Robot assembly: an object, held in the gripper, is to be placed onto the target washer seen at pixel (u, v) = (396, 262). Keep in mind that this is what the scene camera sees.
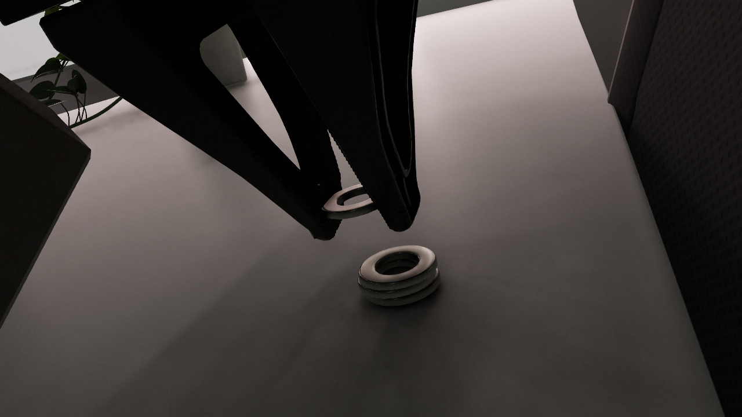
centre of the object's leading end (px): (359, 202)
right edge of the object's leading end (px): (395, 191)
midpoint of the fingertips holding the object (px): (369, 220)
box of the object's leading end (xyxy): [322, 186, 395, 219]
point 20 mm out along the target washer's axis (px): (378, 187)
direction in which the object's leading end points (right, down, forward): [0.28, 0.90, 0.34]
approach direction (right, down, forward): [0.22, 0.91, 0.35]
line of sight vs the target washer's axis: 63 degrees
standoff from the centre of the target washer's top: 13.2 mm
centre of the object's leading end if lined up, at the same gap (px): (385, 213)
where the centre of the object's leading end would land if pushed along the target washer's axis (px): (370, 247)
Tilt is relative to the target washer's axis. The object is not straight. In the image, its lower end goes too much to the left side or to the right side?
right
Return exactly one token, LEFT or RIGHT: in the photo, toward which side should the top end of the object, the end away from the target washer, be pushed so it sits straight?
RIGHT
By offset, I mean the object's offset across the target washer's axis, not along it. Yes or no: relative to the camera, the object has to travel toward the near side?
Yes
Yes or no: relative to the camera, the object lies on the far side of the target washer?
Yes
